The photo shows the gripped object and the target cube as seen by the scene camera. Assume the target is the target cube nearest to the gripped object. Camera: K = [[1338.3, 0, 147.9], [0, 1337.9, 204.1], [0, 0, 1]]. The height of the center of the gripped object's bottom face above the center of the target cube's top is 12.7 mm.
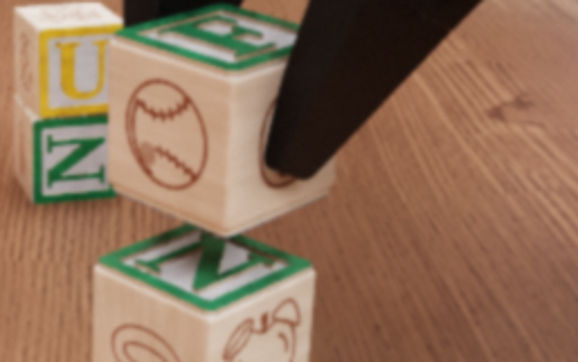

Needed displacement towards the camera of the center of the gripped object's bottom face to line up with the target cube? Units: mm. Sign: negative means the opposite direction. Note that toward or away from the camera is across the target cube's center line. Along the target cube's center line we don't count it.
2.9
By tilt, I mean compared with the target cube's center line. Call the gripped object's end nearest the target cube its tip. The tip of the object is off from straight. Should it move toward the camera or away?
toward
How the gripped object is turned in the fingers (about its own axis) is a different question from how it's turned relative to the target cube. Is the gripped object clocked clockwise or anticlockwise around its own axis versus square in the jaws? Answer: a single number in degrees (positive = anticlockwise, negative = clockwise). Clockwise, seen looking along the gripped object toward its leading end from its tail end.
-1
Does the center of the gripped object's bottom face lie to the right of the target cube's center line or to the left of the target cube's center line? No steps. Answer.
right
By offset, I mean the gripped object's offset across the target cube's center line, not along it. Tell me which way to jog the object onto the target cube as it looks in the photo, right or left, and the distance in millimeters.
Left, 2.2 millimeters
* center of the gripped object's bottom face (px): (220, 191)
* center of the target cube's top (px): (205, 261)
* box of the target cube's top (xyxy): [93, 218, 316, 311]
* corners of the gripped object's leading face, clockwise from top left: (107, 189), (215, 149), (333, 193), (226, 239)
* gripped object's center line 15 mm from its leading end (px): (223, 113)
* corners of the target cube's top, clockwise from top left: (93, 259), (200, 218), (316, 263), (210, 311)
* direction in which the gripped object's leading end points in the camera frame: [-0.02, 0.91, 0.40]
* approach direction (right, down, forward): [-0.02, 0.93, 0.38]
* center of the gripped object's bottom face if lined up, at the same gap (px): (207, 196)
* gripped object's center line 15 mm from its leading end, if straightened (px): (224, 113)
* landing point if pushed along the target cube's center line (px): (217, 255)
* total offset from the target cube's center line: 3.7 mm
